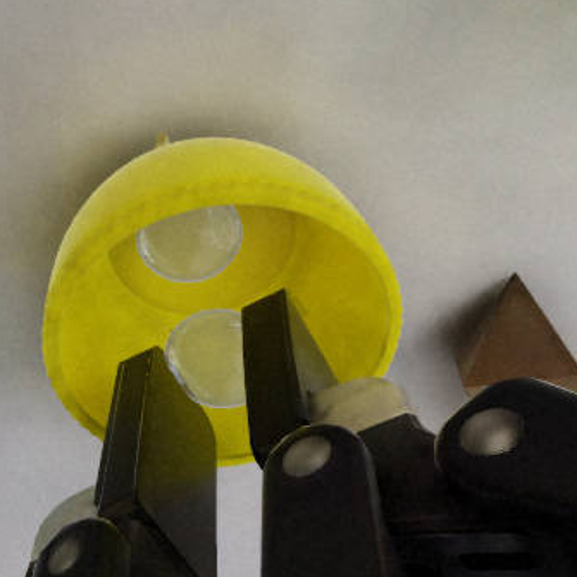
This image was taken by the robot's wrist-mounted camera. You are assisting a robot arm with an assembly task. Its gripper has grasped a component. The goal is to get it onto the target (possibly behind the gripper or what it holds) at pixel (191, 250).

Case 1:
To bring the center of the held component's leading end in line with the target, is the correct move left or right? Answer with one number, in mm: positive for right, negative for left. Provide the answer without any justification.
-1.5
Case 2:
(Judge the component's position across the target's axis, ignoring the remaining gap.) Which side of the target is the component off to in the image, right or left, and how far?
Right, 1.5 mm
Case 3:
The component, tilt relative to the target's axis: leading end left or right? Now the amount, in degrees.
Right, 3°
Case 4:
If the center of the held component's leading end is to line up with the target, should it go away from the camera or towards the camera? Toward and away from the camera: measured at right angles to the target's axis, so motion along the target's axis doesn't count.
Towards
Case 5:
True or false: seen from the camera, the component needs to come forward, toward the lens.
True
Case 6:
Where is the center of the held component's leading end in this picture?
[219, 350]
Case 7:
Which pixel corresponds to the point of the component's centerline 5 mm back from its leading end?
[221, 369]
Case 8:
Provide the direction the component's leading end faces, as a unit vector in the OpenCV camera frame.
[-0.05, -0.63, 0.78]
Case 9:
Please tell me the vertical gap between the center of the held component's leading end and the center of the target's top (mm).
19.0 mm
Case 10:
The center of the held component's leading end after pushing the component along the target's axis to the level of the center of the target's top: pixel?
[206, 285]
